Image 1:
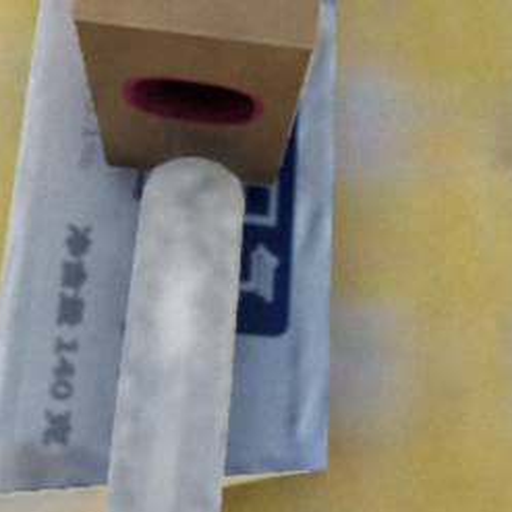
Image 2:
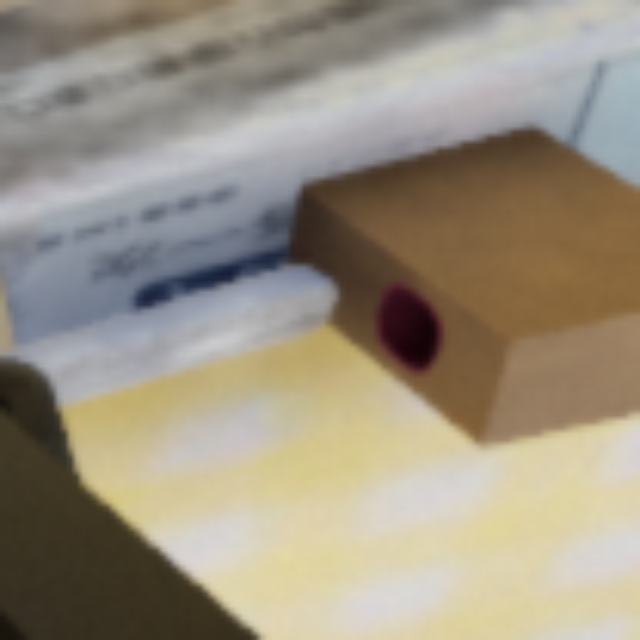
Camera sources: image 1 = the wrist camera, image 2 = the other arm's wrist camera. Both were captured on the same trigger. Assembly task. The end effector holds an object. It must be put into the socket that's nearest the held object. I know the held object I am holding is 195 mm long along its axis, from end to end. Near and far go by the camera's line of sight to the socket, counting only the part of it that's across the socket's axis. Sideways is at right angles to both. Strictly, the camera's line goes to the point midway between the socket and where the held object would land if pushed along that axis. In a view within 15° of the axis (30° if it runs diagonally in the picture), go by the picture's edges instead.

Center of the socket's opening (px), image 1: (193, 102)
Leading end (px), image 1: (198, 160)
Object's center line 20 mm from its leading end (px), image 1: (181, 292)
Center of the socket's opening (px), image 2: (408, 328)
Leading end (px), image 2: (330, 290)
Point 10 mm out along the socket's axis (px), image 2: (342, 344)
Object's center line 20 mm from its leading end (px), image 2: (210, 323)
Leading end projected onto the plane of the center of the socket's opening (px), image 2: (346, 286)
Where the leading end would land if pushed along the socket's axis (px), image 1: (200, 143)
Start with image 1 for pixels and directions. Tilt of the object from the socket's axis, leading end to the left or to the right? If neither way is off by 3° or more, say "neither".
neither
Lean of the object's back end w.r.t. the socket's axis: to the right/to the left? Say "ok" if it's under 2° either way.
ok
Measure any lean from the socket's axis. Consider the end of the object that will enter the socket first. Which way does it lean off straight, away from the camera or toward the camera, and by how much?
Away from the camera, 3°
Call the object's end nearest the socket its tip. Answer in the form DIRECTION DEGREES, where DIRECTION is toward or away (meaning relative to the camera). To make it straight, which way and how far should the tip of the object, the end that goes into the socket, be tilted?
toward 3
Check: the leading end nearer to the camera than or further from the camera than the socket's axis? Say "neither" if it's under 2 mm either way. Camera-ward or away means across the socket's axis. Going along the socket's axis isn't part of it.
Further
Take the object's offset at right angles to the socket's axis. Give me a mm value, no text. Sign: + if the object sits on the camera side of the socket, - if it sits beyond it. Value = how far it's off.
-11.0
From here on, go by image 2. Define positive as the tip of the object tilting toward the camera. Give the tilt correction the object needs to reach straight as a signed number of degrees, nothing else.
2
